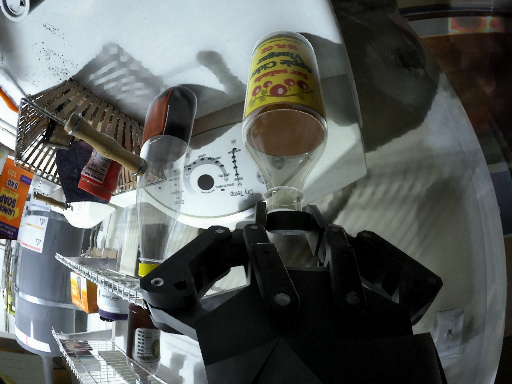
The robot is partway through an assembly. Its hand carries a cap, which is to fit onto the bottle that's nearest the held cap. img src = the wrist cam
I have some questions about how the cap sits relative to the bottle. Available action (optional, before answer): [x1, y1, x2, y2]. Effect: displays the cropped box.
[240, 170, 340, 270]
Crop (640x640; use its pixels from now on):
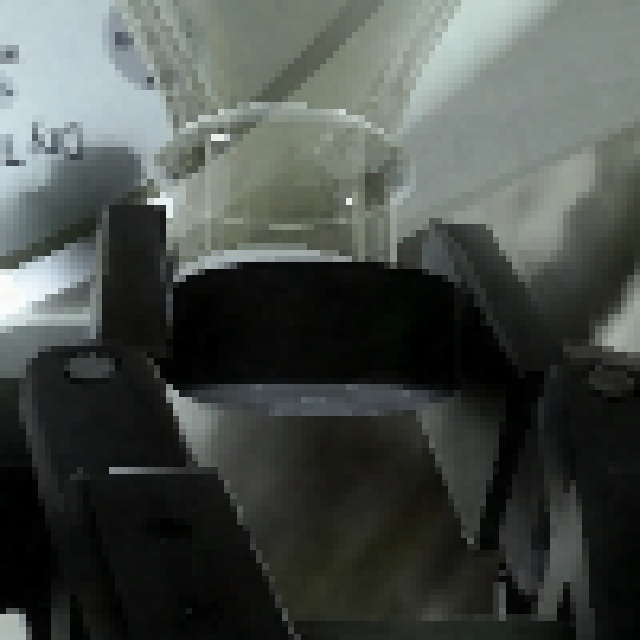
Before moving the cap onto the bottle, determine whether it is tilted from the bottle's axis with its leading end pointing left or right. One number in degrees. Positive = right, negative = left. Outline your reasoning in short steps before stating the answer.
Leading end at (316, 289)
10 mm back along its center line: (315, 383)
If it were straight, that would be at (315, 382)
The difference has a component of 0.3 px right
At about 9.63 px/mm, that's 0.3 / 9.63 = 0.0 mm
Its back end leans asin(0.0 / 10) = 0° that way
So: 0
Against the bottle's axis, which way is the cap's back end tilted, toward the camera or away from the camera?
Away
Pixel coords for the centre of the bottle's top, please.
(280, 281)
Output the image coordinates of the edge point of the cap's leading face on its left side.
(174, 287)
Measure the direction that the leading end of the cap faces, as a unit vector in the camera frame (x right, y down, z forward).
[0.05, -0.95, 0.29]
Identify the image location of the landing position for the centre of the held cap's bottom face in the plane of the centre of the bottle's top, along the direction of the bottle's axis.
(317, 275)
